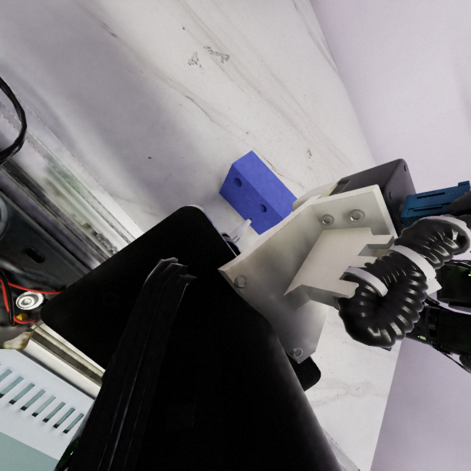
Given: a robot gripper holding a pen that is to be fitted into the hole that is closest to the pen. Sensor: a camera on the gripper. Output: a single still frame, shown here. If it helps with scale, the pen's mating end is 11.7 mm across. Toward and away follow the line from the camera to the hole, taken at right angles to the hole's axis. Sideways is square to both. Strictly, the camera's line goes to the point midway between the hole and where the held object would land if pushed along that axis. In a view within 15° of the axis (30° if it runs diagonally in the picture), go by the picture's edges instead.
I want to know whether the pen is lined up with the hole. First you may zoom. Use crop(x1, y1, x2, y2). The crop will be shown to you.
crop(210, 170, 310, 270)
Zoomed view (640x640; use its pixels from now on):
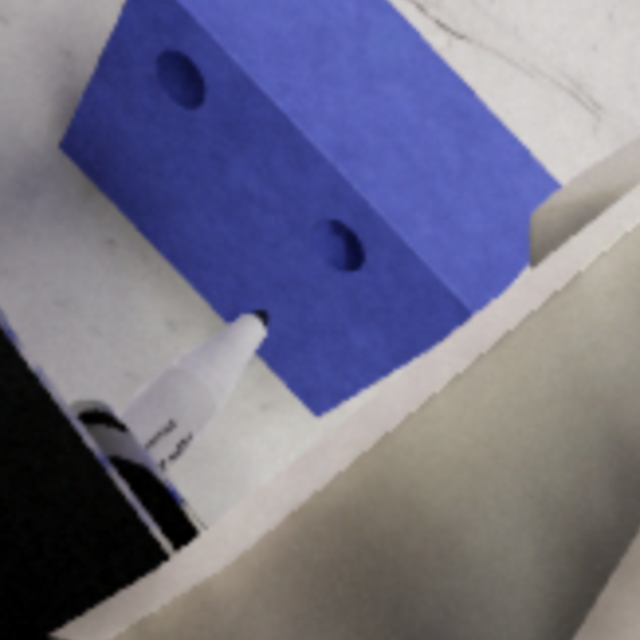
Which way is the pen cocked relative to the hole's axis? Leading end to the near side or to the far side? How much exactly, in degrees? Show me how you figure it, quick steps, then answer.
If it were straight, the pen would be seen about 57° from end-on
It's seen about 49° from end-on
Its rear end leans 57 - 49 = 8° to the near side, so its leading end points to the far side
Answer: Far side, 8°
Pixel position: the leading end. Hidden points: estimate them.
x=267, y=312
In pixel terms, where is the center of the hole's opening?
x=337, y=245
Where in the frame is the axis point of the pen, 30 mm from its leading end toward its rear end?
x=176, y=405
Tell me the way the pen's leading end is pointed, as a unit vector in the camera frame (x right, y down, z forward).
[0.58, -0.61, 0.54]
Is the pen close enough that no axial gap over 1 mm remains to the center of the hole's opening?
No
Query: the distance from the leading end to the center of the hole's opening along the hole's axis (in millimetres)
21.4 mm
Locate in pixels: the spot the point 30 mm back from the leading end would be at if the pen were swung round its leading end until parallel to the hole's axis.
x=166, y=409
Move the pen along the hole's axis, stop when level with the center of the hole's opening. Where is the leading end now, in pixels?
x=331, y=249
